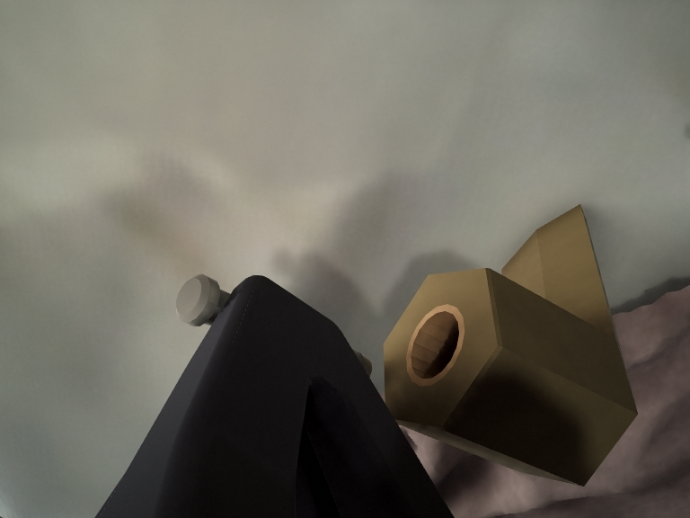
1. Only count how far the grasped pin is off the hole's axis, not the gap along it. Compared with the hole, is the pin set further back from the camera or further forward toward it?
Further back

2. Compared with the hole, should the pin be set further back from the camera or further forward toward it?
Further forward

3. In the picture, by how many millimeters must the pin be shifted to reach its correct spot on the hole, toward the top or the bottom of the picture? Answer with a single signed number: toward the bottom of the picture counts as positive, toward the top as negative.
-6.8 mm

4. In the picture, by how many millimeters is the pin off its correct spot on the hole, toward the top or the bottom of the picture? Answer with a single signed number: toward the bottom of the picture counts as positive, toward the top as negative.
+6.8 mm

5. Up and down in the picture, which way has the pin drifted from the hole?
Down

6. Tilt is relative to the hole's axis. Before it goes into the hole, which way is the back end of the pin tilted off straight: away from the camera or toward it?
The back end is tilted 17° toward the camera.

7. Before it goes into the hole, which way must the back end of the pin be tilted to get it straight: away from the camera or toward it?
The back end must be tilted 17° away from the camera.
